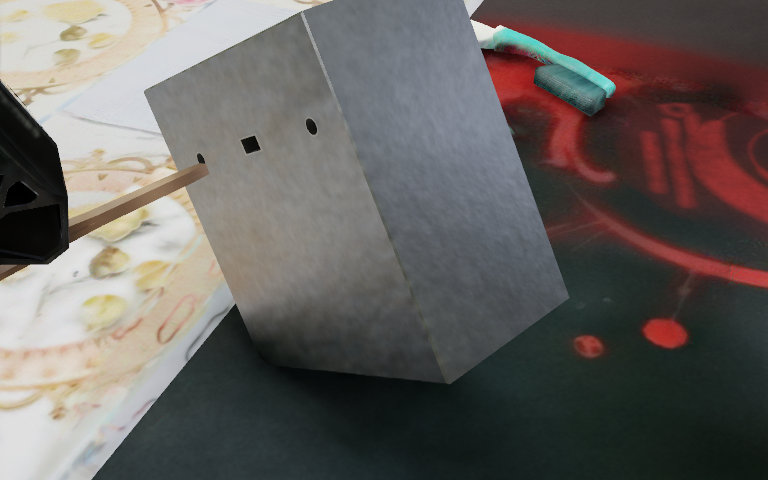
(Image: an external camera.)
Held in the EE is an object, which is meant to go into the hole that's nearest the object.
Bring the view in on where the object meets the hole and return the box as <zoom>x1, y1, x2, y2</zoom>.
<zoom>80, 20, 320, 260</zoom>
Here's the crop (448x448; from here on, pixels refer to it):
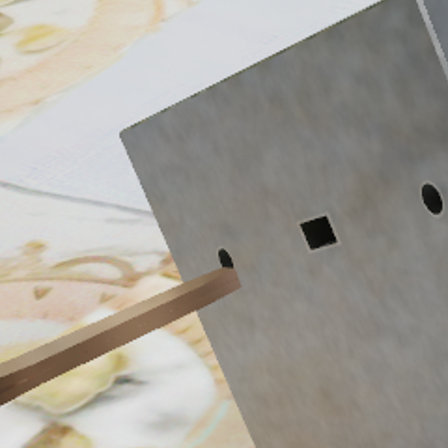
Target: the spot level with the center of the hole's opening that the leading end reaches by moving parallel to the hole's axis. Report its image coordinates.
(319, 239)
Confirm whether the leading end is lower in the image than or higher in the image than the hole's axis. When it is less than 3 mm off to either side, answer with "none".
none
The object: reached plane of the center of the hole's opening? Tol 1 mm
No
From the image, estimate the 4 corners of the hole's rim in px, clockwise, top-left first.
(299, 223), (326, 215), (337, 242), (310, 250)
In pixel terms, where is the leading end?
(232, 277)
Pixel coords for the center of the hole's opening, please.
(318, 233)
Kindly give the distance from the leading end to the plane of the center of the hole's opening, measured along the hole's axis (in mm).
13.1 mm
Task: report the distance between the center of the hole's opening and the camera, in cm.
21.7 cm
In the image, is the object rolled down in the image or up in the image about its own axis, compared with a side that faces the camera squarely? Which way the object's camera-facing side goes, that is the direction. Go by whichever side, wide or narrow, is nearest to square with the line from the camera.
Down
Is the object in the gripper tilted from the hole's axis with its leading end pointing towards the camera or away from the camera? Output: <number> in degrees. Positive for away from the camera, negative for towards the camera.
-1
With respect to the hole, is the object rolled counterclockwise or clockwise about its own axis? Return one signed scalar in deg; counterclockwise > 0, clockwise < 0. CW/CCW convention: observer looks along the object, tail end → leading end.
-10
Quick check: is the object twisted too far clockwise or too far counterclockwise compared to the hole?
clockwise
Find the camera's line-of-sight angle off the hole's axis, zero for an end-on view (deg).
61°
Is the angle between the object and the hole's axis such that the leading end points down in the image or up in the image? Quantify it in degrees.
Up, 1°
